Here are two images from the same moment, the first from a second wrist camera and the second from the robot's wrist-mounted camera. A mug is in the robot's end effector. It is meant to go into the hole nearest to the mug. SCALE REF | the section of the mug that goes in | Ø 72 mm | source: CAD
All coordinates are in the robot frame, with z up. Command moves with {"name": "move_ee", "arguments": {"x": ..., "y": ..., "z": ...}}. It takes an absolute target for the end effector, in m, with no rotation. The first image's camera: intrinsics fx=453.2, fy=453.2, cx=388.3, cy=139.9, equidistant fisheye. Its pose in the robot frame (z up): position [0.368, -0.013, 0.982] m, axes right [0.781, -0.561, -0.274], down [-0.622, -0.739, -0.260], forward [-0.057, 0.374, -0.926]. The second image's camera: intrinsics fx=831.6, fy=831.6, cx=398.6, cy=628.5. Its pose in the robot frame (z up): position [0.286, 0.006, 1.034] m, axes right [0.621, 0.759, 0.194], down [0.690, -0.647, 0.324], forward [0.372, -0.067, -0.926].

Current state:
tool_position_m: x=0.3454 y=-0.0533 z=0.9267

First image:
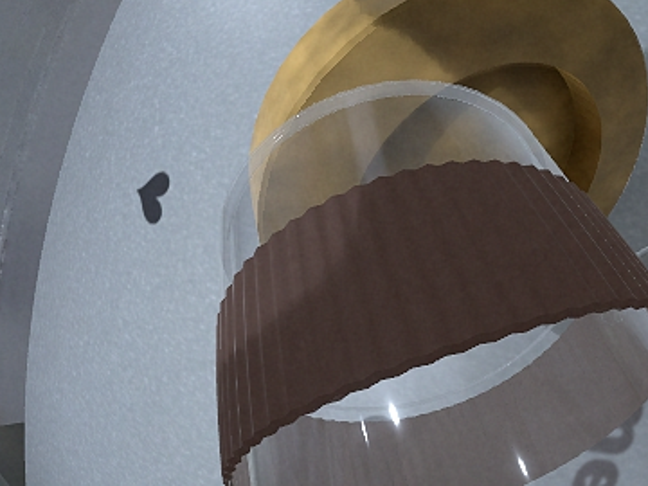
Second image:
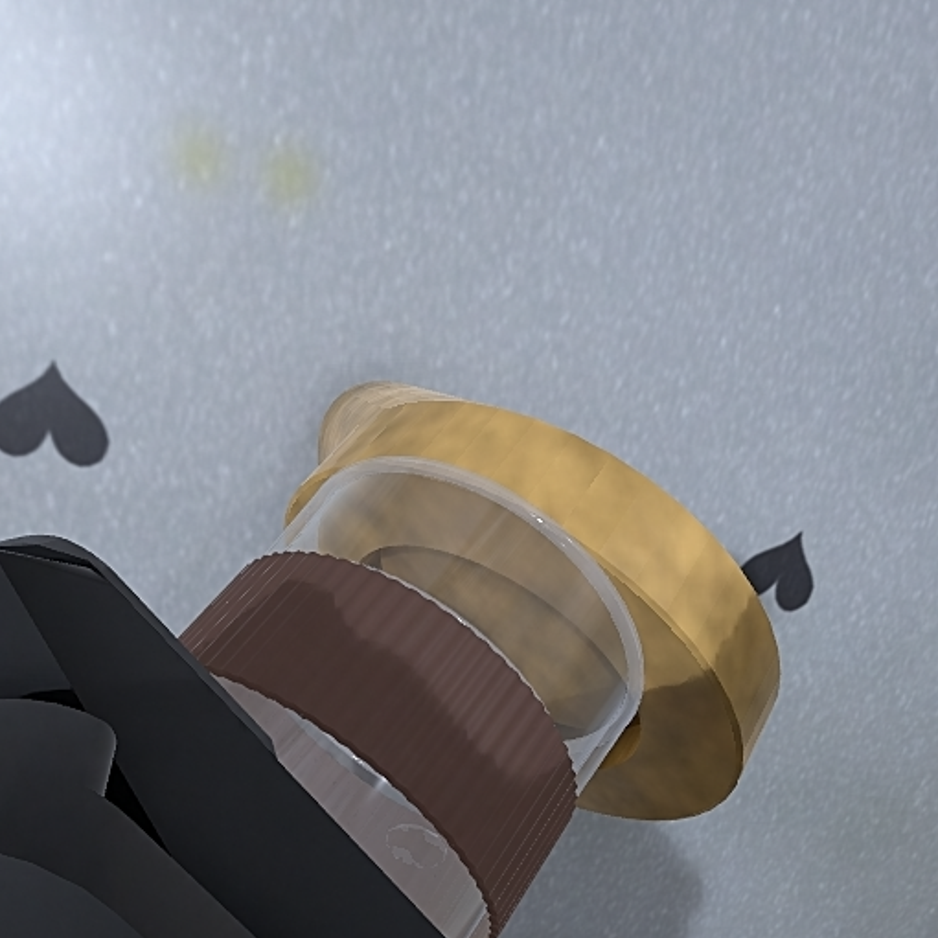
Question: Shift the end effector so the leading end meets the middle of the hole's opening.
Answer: {"name": "move_ee", "arguments": {"x": 0.3673, "y": -0.0566, "z": 0.9065}}
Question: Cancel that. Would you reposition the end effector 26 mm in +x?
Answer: {"name": "move_ee", "arguments": {"x": 0.3714, "y": -0.0533, "z": 0.9267}}
